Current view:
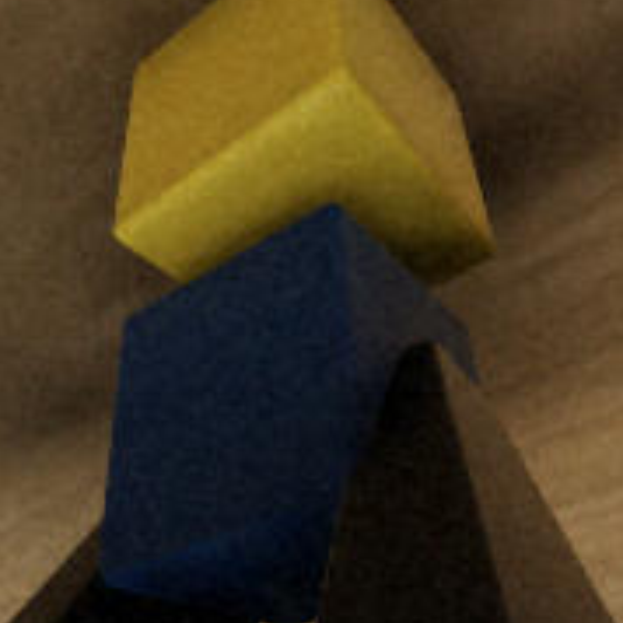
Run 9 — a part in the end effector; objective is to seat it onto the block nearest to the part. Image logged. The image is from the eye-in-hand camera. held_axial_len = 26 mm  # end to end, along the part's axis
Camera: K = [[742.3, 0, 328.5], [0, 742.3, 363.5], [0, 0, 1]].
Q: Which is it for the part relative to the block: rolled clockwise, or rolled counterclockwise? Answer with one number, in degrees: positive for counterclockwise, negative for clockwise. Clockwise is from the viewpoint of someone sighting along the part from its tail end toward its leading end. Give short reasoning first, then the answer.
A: Across its leading end, its midline runs from (207, 366) to (411, 267)
Matched to the block, that would run from (208, 367) to (410, 267)
So it's rolled about 0°
=> 0
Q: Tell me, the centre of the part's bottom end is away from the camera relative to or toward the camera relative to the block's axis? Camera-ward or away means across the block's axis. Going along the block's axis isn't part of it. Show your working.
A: Leading end at (301, 321), block at (312, 249)
Gap along the axis ≈ 4.4 mm
Pushed straight on, it lands at (298, 287)
Its miss has a component of 37.2 px away from the camera
Scale that way ≈ 6.79 px/mm
Offset = 37.2 / 6.79 = 5.5 mm
=> away
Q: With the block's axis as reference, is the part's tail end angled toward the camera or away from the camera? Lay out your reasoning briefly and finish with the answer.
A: If it were straight, the part would be seen about 52° from end-on
It's seen about 54° from end-on
Its tail end leans 54 - 52 = 2° away from the camera, so its leading end points toward the camera
=> away
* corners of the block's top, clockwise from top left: (105, 238), (345, 70), (503, 259), (291, 364)
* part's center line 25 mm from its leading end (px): (314, 570)
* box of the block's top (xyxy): [105, 70, 503, 364]
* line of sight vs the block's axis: 46 deg
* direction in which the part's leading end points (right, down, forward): [-0.06, -0.84, 0.53]
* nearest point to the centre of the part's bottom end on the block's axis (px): (315, 283)
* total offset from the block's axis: 5.7 mm
